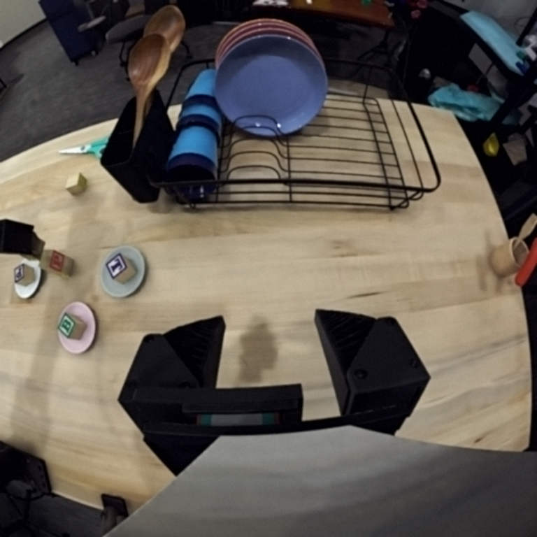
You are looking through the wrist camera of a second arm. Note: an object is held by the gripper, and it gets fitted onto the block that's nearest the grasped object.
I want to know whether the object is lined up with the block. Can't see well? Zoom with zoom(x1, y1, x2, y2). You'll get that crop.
zoom(0, 200, 100, 300)
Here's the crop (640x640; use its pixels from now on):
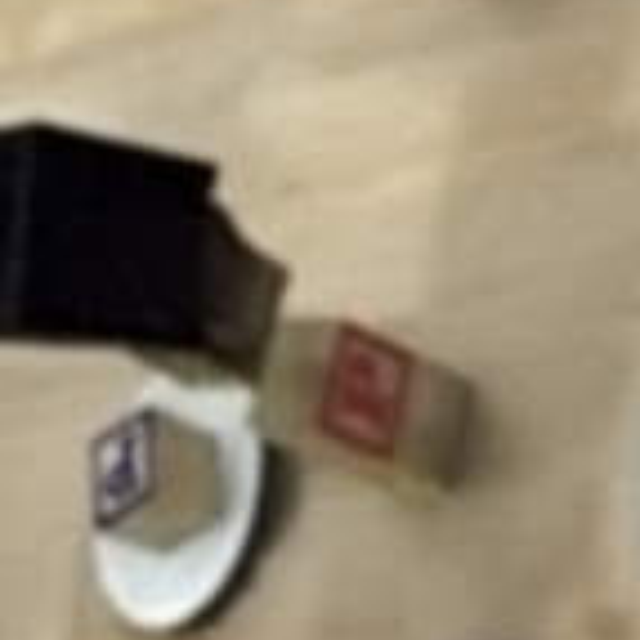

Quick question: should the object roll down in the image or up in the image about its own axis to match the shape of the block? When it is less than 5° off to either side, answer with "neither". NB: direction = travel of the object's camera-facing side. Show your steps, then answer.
Across its leading end, its midline runs from (222, 391) to (258, 273)
Matched to the block, that would run from (223, 391) to (258, 273)
So it's rolled about 0°
Final answer: neither

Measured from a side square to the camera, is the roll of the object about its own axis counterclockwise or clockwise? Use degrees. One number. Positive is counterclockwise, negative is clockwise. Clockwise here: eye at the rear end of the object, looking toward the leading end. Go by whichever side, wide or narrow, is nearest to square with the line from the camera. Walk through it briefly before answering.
Across its leading end, its midline runs from (222, 391) to (258, 273)
Square to the camera, that would run from (212, 388) to (269, 275)
So it's rolled about 18° counterclockwise
Final answer: +18

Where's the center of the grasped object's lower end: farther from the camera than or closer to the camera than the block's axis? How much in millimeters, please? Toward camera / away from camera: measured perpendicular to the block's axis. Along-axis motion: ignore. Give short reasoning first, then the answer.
Leading end at (240, 331), block at (292, 372)
Gap along the axis ≈ 19.1 mm
Pushed straight on, it lands at (290, 357)
Its miss has a component of 7.7 px farther from the camera
Scale that way ≈ 2.42 px/mm
Offset = 7.7 / 2.42 = 3.2 mm
Final answer: Farther, 3.2 mm

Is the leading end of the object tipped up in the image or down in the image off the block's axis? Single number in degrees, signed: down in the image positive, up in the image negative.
+3

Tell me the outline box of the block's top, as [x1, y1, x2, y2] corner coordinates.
[243, 316, 344, 430]

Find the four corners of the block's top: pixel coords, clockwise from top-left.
(269, 316), (344, 316), (318, 430), (243, 427)

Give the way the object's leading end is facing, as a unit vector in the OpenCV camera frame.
[0.04, 0.35, 0.94]

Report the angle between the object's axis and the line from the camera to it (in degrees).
55°

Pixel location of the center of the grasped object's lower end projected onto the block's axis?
(242, 346)
